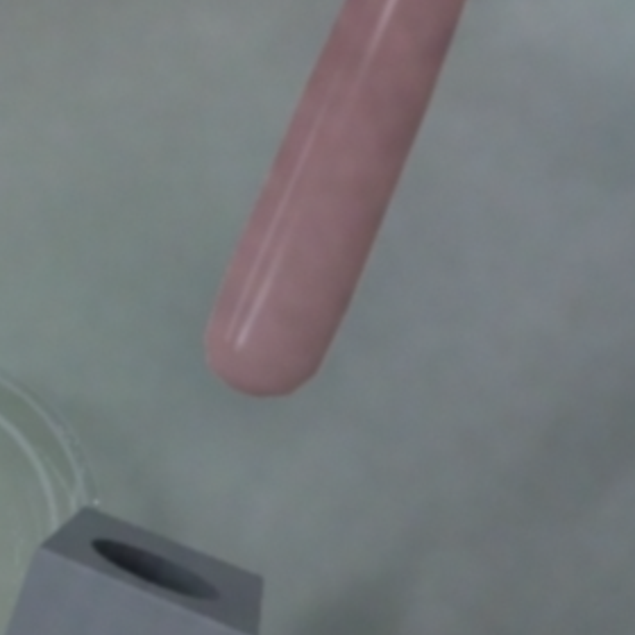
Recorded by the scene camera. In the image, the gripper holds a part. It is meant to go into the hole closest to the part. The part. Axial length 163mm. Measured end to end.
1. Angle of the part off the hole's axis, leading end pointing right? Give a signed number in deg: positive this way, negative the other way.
-1
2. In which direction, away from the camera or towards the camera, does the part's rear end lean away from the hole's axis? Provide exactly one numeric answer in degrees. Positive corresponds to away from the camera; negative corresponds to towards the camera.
13
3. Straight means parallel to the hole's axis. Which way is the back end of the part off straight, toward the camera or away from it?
Away from the camera, by 13°.
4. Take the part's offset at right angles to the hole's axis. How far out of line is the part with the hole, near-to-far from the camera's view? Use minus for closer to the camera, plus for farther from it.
+5.5 mm
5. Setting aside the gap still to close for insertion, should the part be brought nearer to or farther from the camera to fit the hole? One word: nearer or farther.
nearer
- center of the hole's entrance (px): (154, 568)
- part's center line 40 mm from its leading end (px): (371, 86)
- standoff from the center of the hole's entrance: 23.1 mm
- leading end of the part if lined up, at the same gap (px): (223, 390)
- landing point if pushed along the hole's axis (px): (176, 564)
